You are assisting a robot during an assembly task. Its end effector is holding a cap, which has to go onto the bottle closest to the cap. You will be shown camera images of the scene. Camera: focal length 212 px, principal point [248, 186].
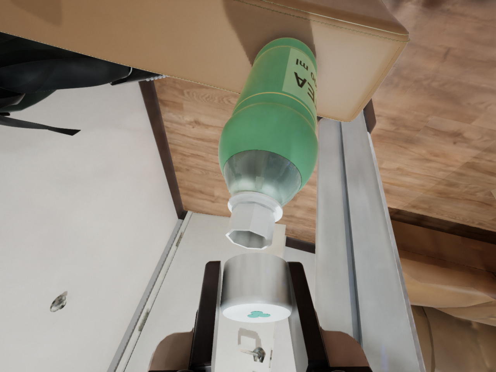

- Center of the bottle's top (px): [248, 240]
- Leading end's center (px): [255, 268]
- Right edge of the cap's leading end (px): [287, 269]
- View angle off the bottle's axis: 67°
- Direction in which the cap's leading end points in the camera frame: [0.01, -0.71, 0.71]
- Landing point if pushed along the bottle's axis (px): [261, 240]
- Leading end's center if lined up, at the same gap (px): [242, 267]
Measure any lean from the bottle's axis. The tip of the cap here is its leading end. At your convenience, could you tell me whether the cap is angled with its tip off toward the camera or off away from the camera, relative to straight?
Away
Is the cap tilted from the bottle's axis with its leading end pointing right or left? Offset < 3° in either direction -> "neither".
Left
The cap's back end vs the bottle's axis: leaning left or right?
Right
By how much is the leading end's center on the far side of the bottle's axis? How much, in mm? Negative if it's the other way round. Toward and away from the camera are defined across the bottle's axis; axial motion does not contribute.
-3.5
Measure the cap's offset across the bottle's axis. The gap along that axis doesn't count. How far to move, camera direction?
3.5 mm away from the camera.
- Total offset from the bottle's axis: 7.3 mm
